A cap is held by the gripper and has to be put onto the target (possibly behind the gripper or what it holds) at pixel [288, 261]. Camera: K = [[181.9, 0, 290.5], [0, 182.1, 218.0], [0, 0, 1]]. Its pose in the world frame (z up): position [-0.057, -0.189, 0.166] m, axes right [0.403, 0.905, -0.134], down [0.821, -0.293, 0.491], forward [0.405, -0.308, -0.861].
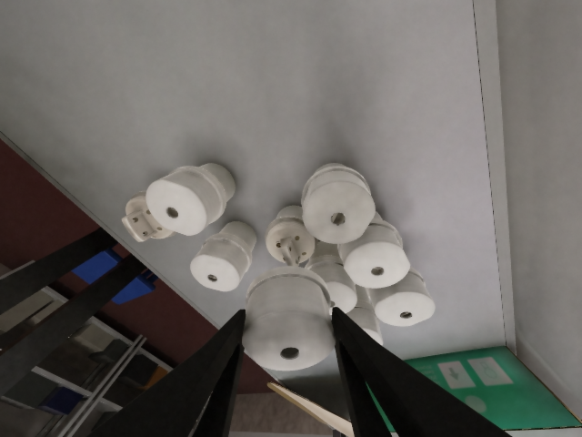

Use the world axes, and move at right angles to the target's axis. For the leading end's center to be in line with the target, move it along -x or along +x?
-x
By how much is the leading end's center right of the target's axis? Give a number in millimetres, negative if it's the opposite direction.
4.1
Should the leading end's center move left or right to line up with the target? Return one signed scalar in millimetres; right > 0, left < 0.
-4.1
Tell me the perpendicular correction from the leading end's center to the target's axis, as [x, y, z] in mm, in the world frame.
[-1.7, -3.8, 0.0]
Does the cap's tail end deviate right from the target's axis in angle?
yes
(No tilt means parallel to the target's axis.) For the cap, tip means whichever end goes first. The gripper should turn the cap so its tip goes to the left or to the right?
So the tip goes to the right.
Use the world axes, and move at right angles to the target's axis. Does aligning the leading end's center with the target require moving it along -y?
yes
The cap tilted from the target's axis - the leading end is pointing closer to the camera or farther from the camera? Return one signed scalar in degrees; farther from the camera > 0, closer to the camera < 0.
7
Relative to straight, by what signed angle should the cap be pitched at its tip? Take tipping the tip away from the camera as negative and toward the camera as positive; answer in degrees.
+7°
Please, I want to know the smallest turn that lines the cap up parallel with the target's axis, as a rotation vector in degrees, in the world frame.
[12, 1, 0]
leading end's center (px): (287, 298)
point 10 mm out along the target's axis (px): (287, 270)
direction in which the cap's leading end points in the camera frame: [-0.05, -0.41, 0.91]
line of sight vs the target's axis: 44°
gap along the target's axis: 33.0 mm
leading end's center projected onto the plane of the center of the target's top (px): (294, 261)
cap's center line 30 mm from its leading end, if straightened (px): (278, 353)
